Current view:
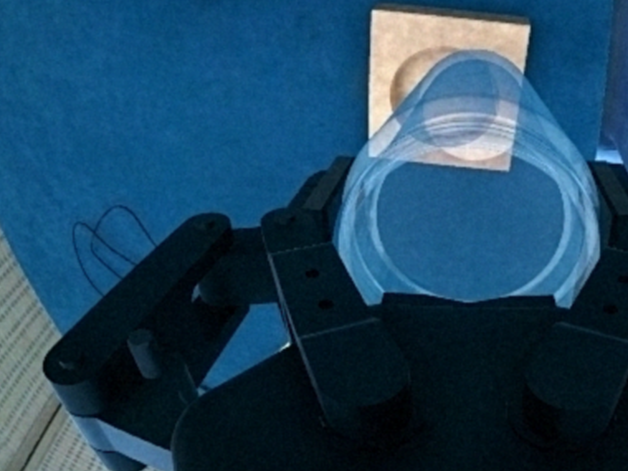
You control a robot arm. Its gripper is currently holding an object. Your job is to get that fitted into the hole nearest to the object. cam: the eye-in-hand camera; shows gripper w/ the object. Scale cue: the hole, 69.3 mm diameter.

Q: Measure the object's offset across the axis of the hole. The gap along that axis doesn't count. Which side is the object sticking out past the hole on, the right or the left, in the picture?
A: right

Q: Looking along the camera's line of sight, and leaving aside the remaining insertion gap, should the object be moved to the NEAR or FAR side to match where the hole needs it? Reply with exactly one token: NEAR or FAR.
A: FAR

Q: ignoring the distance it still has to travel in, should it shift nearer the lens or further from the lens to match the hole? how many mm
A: further from the lens, 7.3 mm

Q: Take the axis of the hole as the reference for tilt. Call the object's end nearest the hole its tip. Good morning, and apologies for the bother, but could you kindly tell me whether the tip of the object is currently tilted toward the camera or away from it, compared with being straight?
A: Away
